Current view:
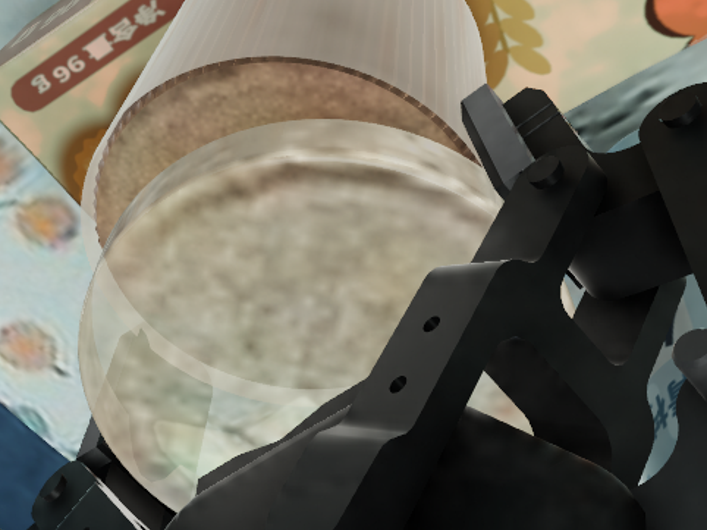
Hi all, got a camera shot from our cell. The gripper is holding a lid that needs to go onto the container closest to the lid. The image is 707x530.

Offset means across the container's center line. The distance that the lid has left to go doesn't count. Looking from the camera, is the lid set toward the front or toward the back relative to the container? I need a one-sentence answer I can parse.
It is set toward the back.

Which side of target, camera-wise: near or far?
Far.

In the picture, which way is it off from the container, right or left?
right

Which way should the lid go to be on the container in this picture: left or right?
left

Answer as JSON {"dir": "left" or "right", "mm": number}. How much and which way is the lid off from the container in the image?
{"dir": "right", "mm": 9.4}

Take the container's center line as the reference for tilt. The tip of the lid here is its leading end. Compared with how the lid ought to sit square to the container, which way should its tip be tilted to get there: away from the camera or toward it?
Toward it

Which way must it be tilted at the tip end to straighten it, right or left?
right

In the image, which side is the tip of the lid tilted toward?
Left

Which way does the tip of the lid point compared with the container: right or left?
Left
